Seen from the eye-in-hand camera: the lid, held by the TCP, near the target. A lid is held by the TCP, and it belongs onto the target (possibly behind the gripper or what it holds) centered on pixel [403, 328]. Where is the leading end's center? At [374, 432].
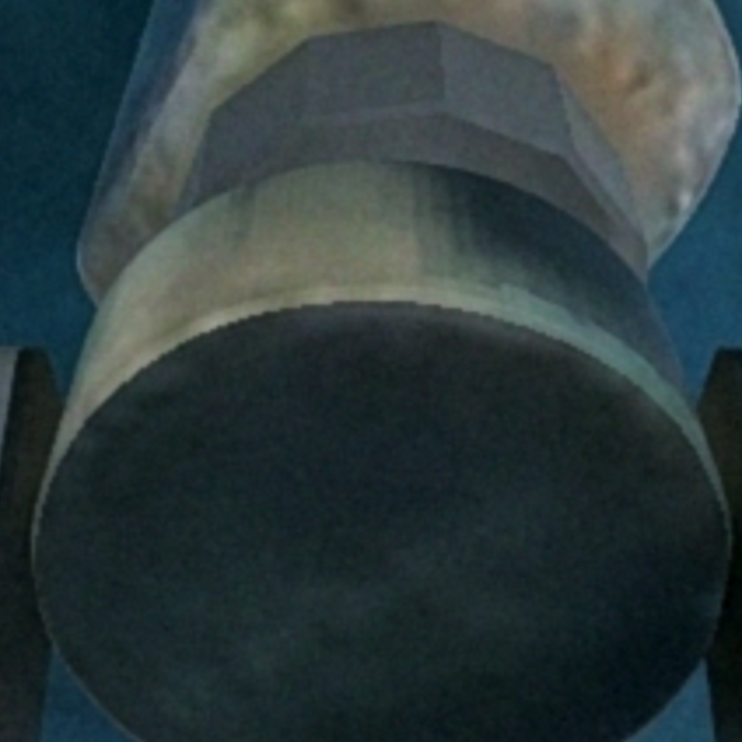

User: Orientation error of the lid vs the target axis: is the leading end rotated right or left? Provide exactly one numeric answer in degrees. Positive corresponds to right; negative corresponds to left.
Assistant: 0

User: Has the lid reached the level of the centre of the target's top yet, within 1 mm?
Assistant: no
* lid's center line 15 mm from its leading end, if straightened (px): [375, 530]
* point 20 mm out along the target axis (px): [408, 437]
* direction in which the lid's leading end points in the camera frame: [0.04, -0.59, 0.80]

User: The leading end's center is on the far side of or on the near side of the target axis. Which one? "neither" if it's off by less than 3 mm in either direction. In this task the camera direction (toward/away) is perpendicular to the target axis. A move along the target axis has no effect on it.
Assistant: neither
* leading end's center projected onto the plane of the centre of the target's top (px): [372, 326]

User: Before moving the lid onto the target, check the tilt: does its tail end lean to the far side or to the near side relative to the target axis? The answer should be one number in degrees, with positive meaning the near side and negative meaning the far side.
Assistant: 1
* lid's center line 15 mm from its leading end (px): [375, 528]
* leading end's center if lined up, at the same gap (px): [408, 434]
